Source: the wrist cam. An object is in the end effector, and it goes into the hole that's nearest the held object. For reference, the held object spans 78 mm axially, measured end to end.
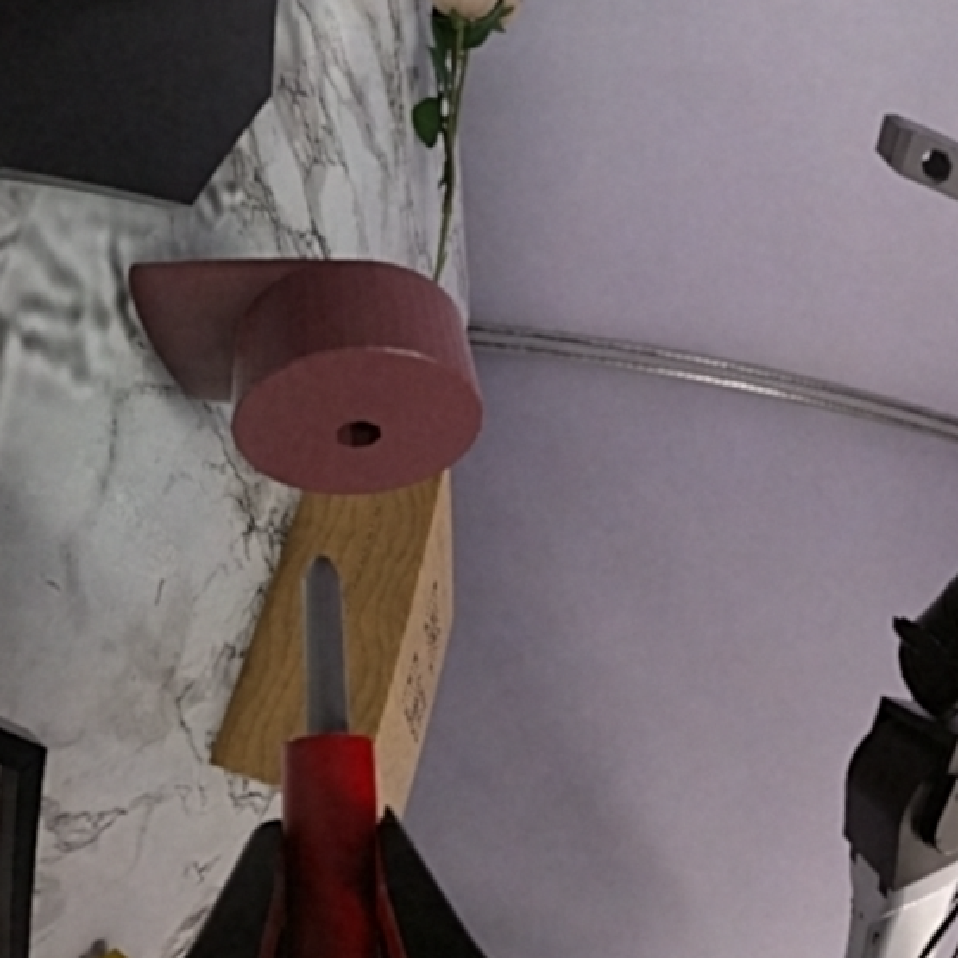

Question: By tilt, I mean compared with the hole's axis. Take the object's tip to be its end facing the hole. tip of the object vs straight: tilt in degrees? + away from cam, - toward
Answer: +6°
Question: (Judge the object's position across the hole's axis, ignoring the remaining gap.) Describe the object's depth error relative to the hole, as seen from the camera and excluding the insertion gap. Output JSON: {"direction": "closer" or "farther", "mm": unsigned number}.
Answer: {"direction": "farther", "mm": 2}
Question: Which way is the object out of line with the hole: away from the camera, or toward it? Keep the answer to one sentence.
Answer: It is out of line away from the camera.
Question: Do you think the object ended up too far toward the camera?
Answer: No
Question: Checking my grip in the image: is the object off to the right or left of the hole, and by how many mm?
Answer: Left, 9 mm
